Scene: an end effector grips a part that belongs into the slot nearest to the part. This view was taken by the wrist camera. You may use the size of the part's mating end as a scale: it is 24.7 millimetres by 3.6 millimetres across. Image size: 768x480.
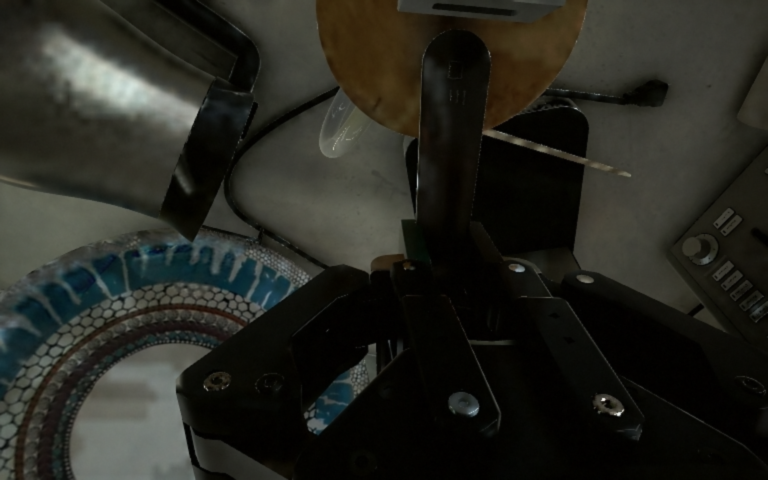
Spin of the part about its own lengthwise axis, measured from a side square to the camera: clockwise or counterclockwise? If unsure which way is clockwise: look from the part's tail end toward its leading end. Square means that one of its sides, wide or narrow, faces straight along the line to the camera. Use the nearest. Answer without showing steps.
Clockwise

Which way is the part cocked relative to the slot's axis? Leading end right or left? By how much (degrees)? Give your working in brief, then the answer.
Leading end at (459, 30)
50 mm back along its center line: (446, 173)
If it were straight, that would be at (444, 172)
The difference has a component of 2.5 px right
At about 2.67 px/mm, that's 2.5 / 2.67 = 0.9 mm
Its tail end leans asin(0.9 / 50) = 1° that way, so its leading end points left
Final answer: 1° left

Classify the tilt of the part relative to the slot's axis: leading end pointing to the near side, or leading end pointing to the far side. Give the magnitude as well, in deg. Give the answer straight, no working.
7° to the far side

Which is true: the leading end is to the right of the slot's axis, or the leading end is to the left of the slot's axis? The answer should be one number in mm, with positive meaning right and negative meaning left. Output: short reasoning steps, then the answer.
Leading end at (459, 30), slot at (475, 9)
Gap along the axis ≈ 6.2 mm
Pushed straight in, it lands at (461, 10)
Its miss has a component of 14.0 px left
Scale that way ≈ 2.93 px/mm
Offset = 14.0 / 2.93 = 4.8 mm
Final answer: -4.8

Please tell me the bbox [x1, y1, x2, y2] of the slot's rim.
[430, 2, 523, 16]

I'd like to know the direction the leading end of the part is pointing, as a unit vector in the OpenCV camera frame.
[0.07, -0.99, -0.15]

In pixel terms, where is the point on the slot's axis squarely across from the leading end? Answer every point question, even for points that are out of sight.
(473, 29)
